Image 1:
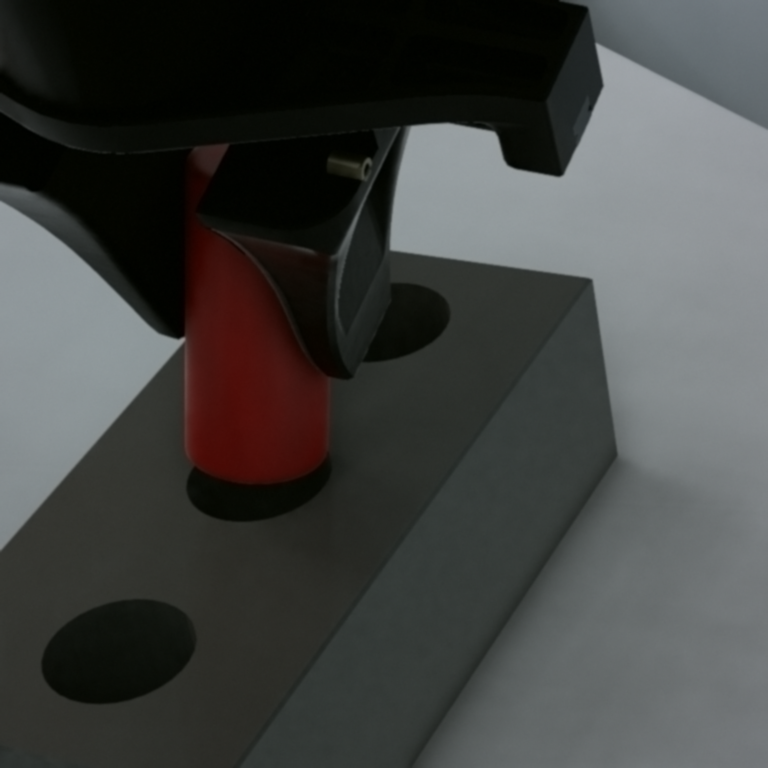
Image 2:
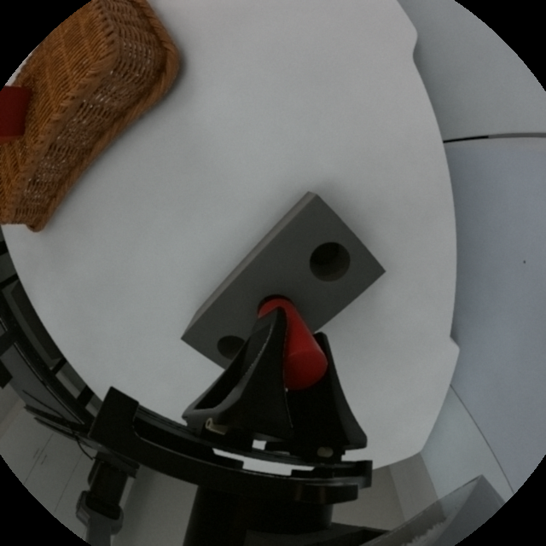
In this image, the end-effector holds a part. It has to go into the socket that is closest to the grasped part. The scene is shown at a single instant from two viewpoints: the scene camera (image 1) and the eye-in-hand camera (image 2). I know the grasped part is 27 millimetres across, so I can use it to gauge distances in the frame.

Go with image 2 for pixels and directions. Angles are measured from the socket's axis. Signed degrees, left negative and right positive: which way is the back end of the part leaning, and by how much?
+13°
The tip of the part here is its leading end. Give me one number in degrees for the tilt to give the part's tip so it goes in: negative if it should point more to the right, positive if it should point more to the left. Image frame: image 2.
-13°
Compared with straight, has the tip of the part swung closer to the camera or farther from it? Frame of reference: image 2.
farther
